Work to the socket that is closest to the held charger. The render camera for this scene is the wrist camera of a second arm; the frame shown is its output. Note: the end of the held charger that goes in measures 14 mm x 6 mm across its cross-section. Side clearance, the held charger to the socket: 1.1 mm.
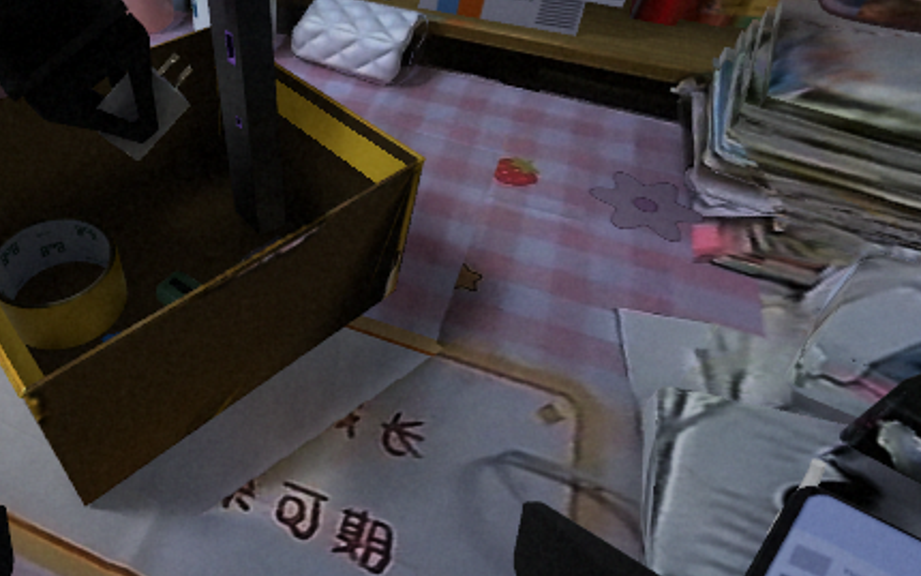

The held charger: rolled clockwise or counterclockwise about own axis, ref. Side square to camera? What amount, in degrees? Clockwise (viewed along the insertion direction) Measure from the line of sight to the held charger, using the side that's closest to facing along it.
Can't tell exactly from this view: somewhere between 50° clockwise and 9° clockwise. A closer look or another angle would help.
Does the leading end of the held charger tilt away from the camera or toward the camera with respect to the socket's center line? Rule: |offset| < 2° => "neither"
Toward
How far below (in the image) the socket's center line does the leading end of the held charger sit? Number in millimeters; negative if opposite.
0.1
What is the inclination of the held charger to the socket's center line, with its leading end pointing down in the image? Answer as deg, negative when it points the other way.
-30
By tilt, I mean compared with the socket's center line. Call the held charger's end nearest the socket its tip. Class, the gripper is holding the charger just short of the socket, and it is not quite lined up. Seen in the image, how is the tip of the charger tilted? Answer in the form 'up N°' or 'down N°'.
up 30°
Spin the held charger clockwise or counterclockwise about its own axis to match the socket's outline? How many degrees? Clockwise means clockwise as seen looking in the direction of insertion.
Hard to tell from this view: probably between 12° clockwise and 29° counterclockwise. I'd look again from closer, or from another side.
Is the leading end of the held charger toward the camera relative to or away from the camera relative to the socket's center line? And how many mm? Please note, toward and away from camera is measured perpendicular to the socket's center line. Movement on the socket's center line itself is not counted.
Hard to tell from this view: somewhere between 1.0 mm away and 14.0 mm away. A closer look or another angle would help.
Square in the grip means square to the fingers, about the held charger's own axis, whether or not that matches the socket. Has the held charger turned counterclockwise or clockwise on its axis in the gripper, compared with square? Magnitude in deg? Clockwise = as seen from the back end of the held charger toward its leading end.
Unclear from this view: probably between 19° clockwise and 22° counterclockwise. I'd look again from closer, or from another side.
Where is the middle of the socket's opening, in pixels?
x=230, y=47
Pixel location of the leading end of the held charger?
x=184, y=61
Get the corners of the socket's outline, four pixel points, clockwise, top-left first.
x=225, y=32, x=231, y=36, x=234, y=62, x=228, y=58
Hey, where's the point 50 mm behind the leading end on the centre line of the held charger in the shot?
x=129, y=122
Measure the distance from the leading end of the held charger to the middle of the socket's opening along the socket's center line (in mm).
29.4 mm
